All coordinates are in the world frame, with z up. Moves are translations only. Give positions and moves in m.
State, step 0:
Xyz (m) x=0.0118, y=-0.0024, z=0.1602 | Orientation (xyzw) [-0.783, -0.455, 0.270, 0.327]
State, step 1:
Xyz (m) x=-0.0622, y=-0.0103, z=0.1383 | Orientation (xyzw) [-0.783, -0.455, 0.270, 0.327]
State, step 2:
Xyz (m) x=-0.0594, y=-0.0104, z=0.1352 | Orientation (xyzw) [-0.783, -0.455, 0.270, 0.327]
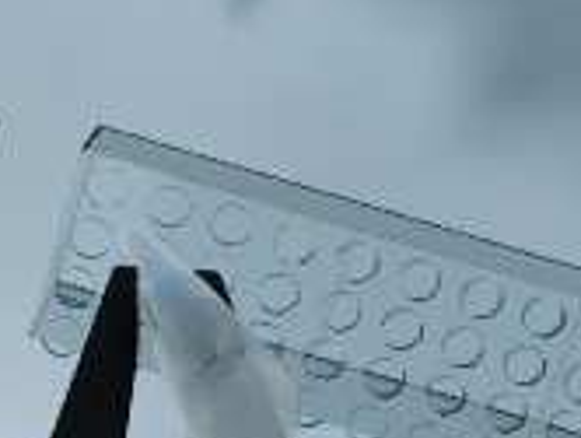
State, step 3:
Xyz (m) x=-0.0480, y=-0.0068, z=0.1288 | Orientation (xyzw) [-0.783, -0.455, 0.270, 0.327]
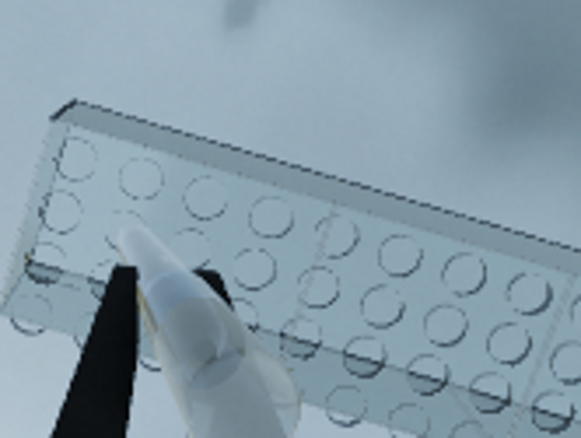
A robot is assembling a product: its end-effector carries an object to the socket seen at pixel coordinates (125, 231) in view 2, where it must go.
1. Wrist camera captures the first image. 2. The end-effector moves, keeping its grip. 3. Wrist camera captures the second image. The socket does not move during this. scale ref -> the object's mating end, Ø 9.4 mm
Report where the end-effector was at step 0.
x=0.0118, y=-0.0024, z=0.1602

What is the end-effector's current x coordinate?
-0.0480
